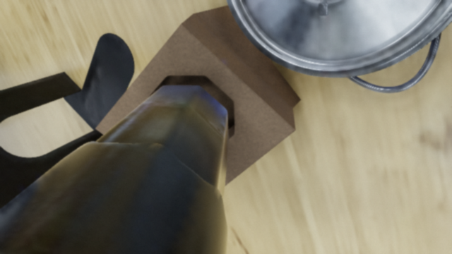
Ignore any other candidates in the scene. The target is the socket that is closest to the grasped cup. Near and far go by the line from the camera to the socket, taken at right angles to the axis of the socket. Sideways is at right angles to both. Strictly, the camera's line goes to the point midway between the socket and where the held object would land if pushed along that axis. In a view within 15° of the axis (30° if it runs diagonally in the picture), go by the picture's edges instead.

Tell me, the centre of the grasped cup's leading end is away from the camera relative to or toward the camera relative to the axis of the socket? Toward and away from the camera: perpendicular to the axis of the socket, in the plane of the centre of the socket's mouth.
toward

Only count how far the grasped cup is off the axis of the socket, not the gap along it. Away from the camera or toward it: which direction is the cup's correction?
Away from the camera.

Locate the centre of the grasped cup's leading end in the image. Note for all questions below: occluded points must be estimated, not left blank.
[186, 124]

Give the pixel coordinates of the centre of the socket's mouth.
[190, 117]

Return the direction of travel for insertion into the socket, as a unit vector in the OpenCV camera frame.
[0.12, -0.48, 0.87]

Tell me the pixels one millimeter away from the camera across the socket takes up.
1.3

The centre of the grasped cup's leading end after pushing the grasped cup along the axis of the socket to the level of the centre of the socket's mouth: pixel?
[192, 111]

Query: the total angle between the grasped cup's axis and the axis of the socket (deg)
1

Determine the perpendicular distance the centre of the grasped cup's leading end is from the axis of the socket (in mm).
5
